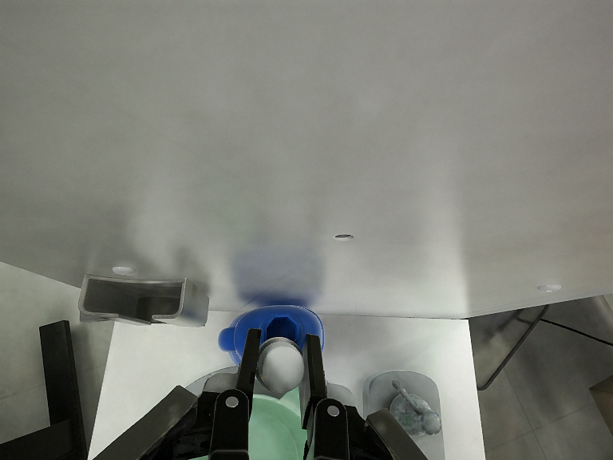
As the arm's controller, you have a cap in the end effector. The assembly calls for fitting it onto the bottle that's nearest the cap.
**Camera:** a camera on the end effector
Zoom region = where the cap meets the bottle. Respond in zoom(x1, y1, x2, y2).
zoom(180, 290, 350, 460)
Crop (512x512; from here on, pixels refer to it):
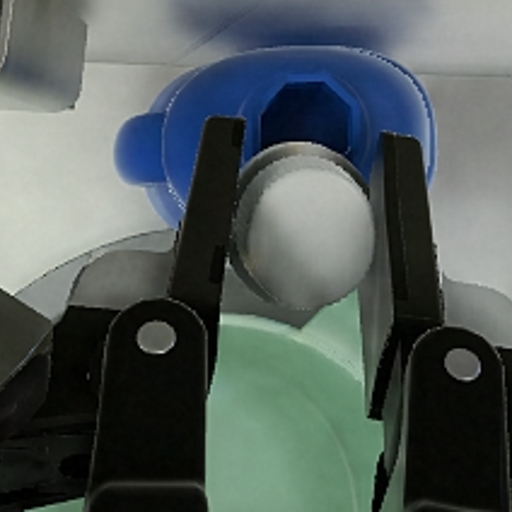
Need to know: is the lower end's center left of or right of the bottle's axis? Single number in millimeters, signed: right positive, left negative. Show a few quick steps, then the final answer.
Lower end at (296, 220), bottle at (306, 129)
Gap along the axis ≈ 2.7 mm
Pushed straight on, it lands at (296, 220)
Its miss has a component of 8.5 px left
Scale that way ≈ 5.87 px/mm
Offset = 8.5 / 5.87 = 1.4 mm
=> -1.4
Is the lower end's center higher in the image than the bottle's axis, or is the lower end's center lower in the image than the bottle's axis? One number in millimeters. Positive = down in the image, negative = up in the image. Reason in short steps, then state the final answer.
Lower end at (296, 220), bottle at (306, 129)
Gap along the axis ≈ 2.7 mm
Pushed straight on, it lands at (296, 220)
Its miss has a component of 90.9 px down in the image
Scale that way ≈ 6.15 px/mm
Offset = 90.9 / 6.15 = 14.8 mm
=> 14.8
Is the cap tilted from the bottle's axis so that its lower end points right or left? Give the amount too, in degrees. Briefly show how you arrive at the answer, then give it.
Lower end at (296, 220)
20 mm back along its center line: (307, 232)
If it were straight, that would be at (299, 224)
The difference has a component of 8.3 px right
At about 6.75 px/mm, that's 8.3 / 6.75 = 1.2 mm
Its rear end leans asin(1.2 / 20) = 3° that way, so its lower end points left
=> Left, 3 degrees
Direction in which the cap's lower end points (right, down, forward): [-0.16, 0.27, 0.95]
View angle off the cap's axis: 7 degrees
